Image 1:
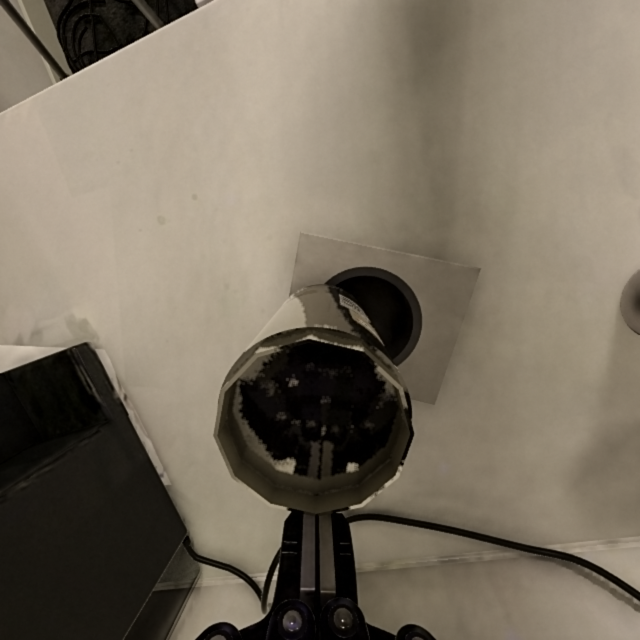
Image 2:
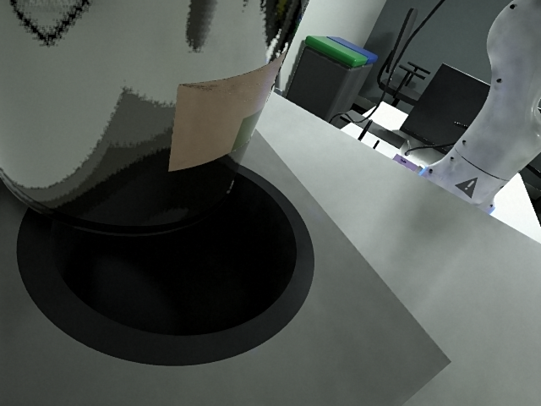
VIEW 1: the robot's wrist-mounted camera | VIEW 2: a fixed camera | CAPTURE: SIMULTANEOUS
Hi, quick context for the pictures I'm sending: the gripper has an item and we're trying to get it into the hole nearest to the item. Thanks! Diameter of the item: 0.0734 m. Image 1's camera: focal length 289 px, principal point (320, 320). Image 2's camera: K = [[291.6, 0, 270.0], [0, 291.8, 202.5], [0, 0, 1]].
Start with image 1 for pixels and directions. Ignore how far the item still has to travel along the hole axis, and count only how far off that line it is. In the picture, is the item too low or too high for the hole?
It's too low in the picture.
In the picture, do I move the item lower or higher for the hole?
Move it higher in the picture.
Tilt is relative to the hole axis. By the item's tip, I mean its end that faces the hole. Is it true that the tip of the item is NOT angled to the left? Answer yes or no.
no
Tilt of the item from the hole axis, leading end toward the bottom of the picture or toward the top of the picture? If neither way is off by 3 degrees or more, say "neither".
neither
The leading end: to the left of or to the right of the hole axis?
Left
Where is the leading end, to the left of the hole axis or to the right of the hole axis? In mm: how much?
33 mm left
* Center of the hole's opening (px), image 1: (363, 323)
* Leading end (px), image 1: (321, 330)
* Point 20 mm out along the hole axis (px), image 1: (364, 330)
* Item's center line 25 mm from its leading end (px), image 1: (320, 340)
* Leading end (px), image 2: (133, 151)
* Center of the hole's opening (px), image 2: (191, 222)
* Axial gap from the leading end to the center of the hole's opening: 7 mm
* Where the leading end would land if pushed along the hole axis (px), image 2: (133, 166)
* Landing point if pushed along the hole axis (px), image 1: (322, 328)
